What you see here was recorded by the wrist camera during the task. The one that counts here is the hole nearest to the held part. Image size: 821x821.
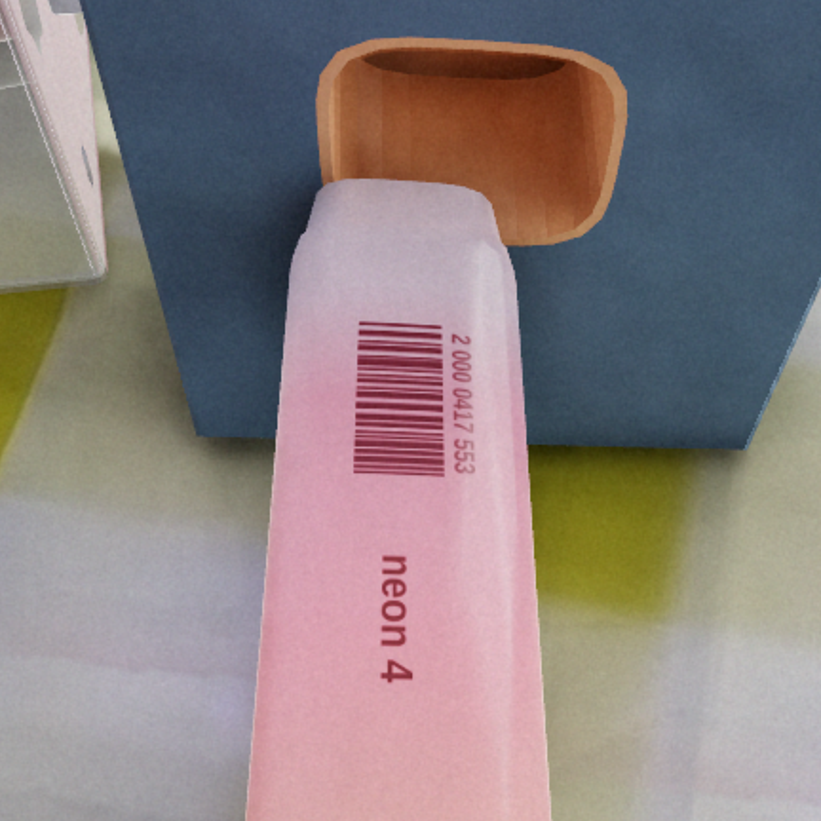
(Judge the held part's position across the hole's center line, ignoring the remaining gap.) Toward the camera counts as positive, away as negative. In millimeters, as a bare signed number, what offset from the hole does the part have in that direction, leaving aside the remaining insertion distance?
-7

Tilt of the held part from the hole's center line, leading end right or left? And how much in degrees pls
1 deg right

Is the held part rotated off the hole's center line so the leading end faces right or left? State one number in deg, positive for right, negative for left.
+1

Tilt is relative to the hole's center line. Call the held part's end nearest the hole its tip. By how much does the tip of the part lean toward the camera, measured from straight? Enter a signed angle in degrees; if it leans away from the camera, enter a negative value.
-5°

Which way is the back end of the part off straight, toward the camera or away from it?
Toward the camera, by 5°.
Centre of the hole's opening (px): (471, 152)
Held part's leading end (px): (404, 227)
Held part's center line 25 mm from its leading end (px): (403, 377)
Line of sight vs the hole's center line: 34 deg
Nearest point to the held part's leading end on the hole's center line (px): (471, 161)
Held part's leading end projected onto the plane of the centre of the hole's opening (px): (404, 217)
